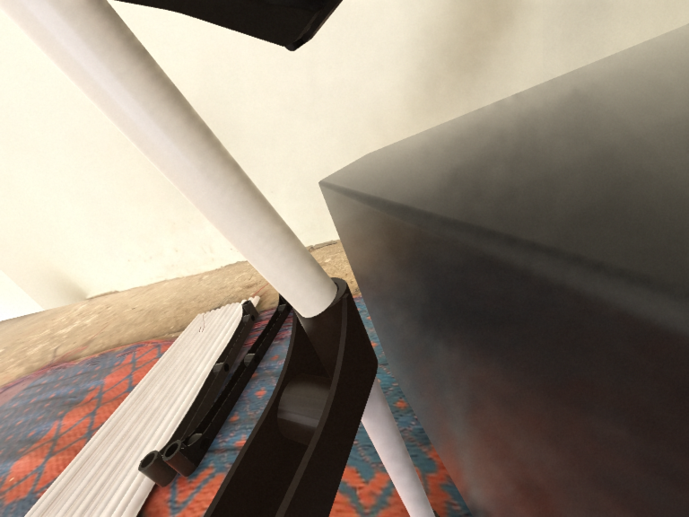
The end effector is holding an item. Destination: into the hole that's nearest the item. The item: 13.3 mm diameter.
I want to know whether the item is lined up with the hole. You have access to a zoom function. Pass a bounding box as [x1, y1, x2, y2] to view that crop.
[190, 110, 460, 380]
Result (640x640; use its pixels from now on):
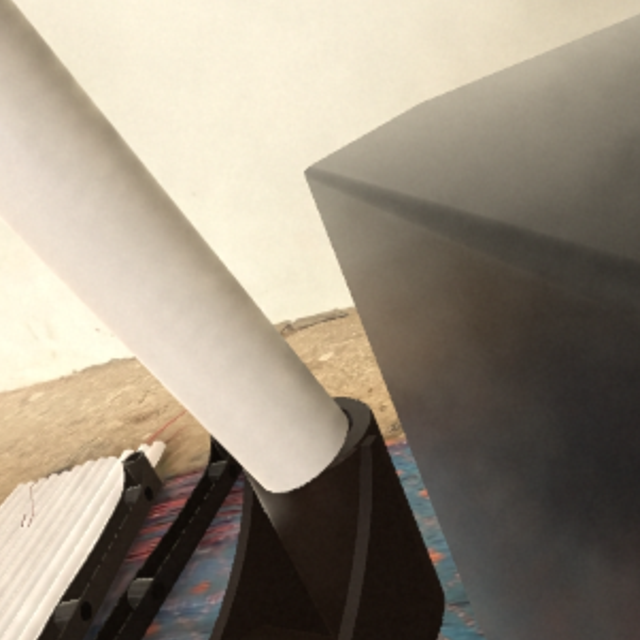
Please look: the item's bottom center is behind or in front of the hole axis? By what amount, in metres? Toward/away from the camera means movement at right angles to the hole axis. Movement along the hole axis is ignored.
0.0074 m in front
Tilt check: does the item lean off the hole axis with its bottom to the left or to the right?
Right
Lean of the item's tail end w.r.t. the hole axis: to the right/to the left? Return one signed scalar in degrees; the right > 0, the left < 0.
-13
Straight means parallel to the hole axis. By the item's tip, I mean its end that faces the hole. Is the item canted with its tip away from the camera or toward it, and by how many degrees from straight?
Tip away from the camera, 2°
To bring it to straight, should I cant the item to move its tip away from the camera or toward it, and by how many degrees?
Tip toward the camera, 2°
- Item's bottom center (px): (303, 448)
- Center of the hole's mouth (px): (307, 435)
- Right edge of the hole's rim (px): (351, 414)
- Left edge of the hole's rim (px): (262, 458)
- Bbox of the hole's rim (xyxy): [262, 407, 353, 468]
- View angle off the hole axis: 61°
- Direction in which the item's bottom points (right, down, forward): [0.52, 0.72, 0.46]
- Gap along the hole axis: 0.0029 m
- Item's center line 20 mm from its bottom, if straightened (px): (235, 306)
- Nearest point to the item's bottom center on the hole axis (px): (299, 419)
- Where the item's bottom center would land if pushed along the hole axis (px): (311, 466)
